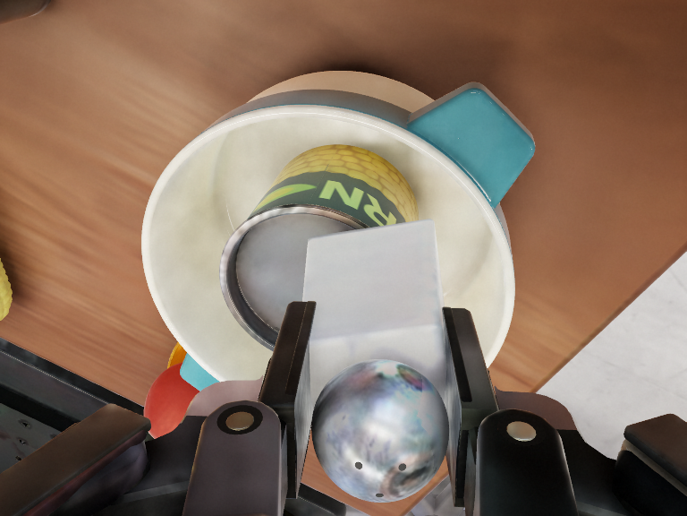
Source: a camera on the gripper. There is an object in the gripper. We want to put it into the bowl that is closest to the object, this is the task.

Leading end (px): [378, 278]
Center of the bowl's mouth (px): [318, 294]
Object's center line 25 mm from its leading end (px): [378, 318]
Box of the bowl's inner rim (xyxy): [147, 117, 504, 422]
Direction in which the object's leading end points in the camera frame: [0.05, -0.38, 0.92]
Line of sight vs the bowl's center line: 38°
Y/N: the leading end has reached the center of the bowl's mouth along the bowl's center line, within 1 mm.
No
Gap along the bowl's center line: 8.5 mm
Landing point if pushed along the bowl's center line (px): [382, 263]
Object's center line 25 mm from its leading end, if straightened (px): [365, 331]
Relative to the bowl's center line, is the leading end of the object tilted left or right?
Left
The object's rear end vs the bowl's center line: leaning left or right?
Right
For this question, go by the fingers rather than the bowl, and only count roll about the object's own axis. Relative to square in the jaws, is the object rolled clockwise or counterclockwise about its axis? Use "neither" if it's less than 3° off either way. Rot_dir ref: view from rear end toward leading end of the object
Counterclockwise
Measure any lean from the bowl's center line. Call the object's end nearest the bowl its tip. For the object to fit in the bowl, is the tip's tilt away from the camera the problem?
Yes
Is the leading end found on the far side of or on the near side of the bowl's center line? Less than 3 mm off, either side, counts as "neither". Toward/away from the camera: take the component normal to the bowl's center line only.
Near side
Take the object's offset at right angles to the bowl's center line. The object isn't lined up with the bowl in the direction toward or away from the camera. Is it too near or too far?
Too near
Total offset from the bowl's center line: 25.6 mm
